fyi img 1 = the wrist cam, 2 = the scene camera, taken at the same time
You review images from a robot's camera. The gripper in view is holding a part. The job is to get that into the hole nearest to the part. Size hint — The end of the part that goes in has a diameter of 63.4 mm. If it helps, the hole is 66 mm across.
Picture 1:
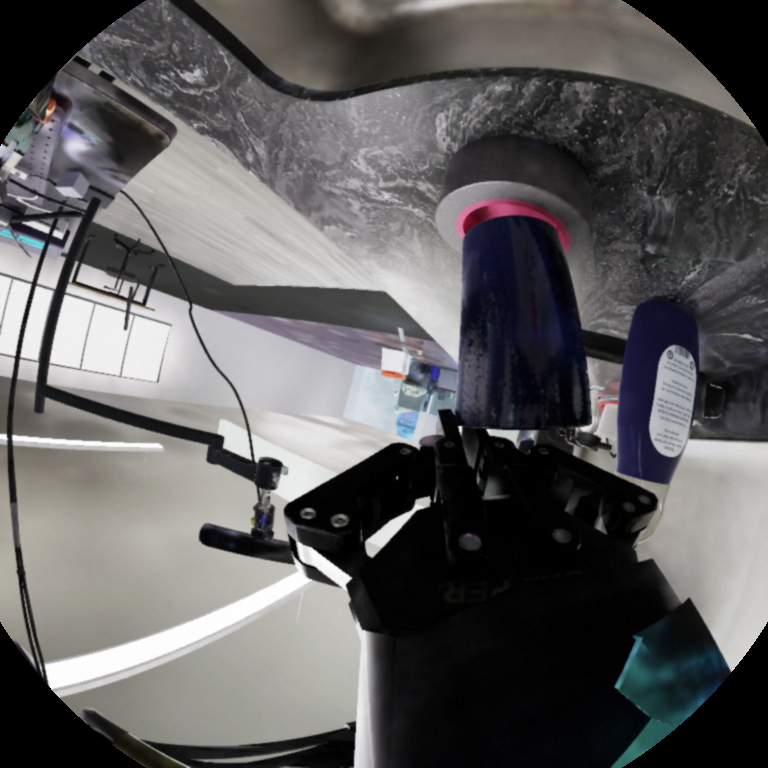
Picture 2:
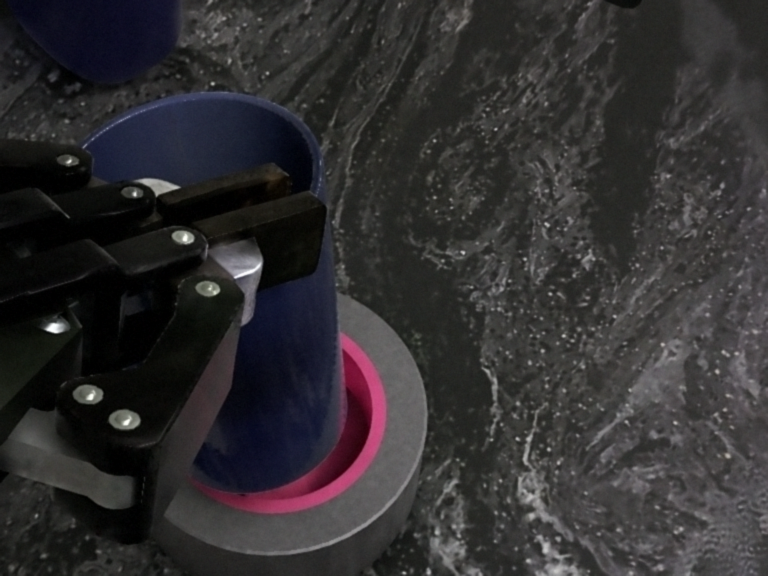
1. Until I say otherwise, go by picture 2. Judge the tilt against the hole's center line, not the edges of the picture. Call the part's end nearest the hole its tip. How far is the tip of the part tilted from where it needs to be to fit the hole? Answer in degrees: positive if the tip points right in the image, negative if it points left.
+9°

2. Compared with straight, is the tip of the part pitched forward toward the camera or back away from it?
The tip is pitched forward toward the camera.

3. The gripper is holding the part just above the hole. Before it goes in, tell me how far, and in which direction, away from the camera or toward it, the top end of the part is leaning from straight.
11 degrees, away from the camera

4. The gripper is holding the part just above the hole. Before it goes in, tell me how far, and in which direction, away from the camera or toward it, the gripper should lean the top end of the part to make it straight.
11 degrees, toward the camera

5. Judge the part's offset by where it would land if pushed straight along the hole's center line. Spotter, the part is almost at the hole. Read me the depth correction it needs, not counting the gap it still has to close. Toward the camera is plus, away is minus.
-9 mm

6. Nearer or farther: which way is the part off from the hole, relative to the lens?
Nearer

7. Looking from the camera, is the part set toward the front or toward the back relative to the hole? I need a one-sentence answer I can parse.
It is set toward the front.

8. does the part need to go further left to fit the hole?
no

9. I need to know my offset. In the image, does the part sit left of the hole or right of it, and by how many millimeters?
Left of it, 6 mm
